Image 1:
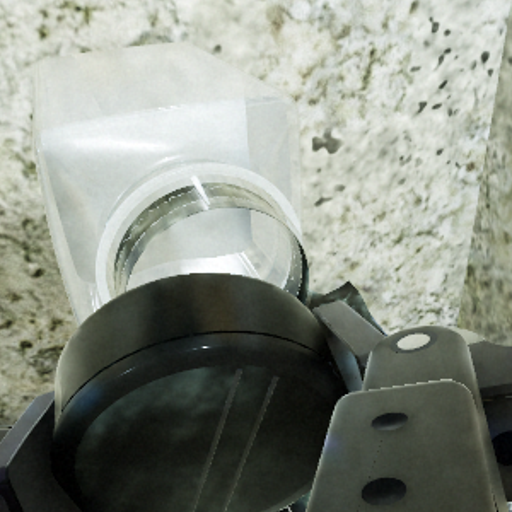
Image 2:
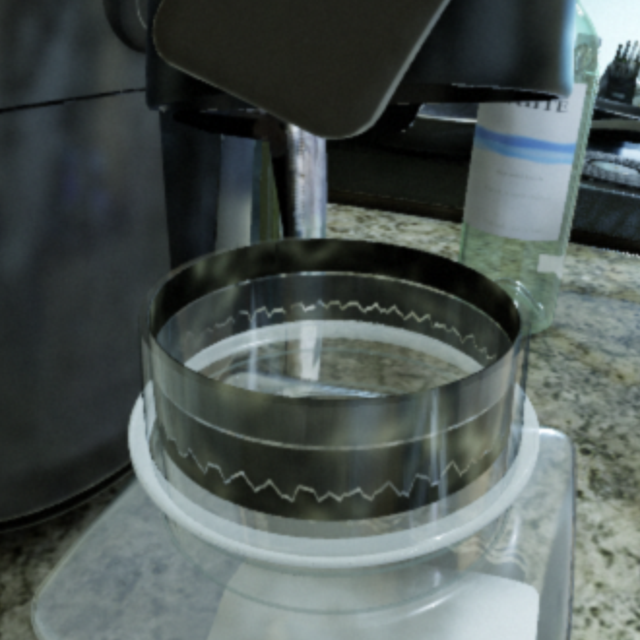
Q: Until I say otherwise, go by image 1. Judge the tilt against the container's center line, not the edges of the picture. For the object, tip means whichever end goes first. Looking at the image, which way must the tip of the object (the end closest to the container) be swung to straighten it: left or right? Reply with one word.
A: left
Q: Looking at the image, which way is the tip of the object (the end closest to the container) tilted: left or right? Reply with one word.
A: right
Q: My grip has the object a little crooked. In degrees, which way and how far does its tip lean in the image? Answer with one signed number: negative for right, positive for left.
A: -8°
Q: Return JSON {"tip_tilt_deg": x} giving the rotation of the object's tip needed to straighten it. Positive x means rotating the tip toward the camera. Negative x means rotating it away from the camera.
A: {"tip_tilt_deg": -6}
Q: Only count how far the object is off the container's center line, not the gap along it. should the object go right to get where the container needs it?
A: yes
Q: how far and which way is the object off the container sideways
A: 12.6 mm left
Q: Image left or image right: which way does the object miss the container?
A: Image left
